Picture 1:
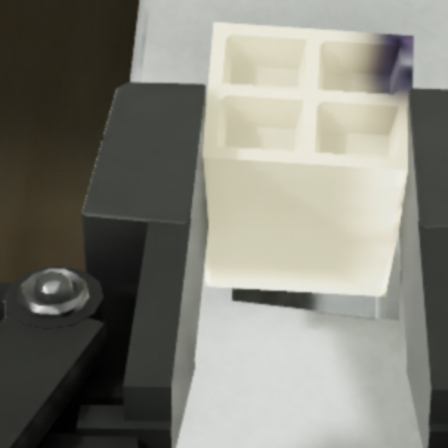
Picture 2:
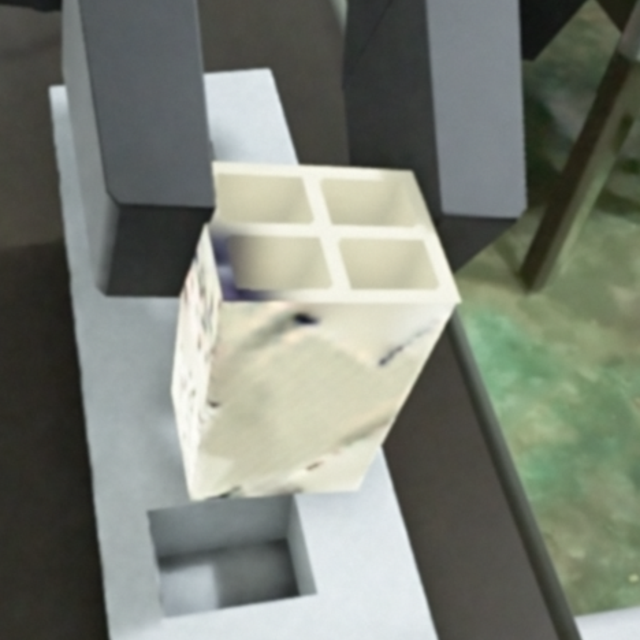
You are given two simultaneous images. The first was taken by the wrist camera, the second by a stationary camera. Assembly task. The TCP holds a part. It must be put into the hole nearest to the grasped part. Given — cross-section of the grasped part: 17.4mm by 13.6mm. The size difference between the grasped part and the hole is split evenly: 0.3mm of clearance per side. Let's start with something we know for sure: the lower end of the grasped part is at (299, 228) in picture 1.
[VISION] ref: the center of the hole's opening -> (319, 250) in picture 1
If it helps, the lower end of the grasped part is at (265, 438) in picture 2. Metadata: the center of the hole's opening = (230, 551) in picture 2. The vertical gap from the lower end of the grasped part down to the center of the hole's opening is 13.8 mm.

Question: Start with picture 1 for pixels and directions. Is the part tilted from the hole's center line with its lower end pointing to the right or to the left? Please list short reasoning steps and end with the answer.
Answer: Lower end at (299, 228)
20 mm back along its center line: (308, 119)
If it were straight, that would be at (341, 125)
The difference has a component of 32.2 px to the left
At about 11.5 px/mm, that's 32.2 / 11.5 = 2.8 mm
Its top leans asin(2.8 / 20) = 8° that way, so its lower end points to the right
Answer: right

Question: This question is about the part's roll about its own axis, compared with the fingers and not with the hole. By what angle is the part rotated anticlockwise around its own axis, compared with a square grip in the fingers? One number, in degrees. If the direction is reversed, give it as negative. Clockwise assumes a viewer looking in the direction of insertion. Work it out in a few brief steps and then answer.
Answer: Across its lower end, its midline runs from (210, 223) to (387, 234)
Square in the fingers, that would run from (209, 224) to (387, 233)
So it's rolled about 1° clockwise
Answer: -1

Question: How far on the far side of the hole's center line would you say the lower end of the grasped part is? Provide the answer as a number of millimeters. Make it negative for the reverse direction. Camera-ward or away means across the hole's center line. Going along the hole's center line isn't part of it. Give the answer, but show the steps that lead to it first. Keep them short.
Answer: Picture 1: lower end at (299, 228), hole at (319, 250)
Picture 2: lower end at (265, 438), hole at (230, 551)
Let g be the gap along the axis, d the offset away from picture 1's camera, and s the offset to the right in picture 1
s ≈ -2.8 mm
In picture 1 it looks 1.1 mm out along the axis: 0.48 g + 0.88 d + 0.01 s = 1.1
In picture 2 it looks 11.5 mm out along the axis: 0.47 g - 0.87 d + 0.14 s = 11.5
Solving: g = 13.8 mm, d = -6.2 mm
Answer: -6.2
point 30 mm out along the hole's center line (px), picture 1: (383, 106)
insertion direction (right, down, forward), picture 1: [-0.23, 0.46, 0.86]
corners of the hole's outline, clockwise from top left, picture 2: (146, 510), (293, 490), (318, 594), (161, 618)
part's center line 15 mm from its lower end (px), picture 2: (297, 326)
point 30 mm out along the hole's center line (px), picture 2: (228, 371)
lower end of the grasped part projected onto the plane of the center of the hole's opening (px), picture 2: (260, 509)
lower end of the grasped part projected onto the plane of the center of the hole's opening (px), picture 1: (274, 288)
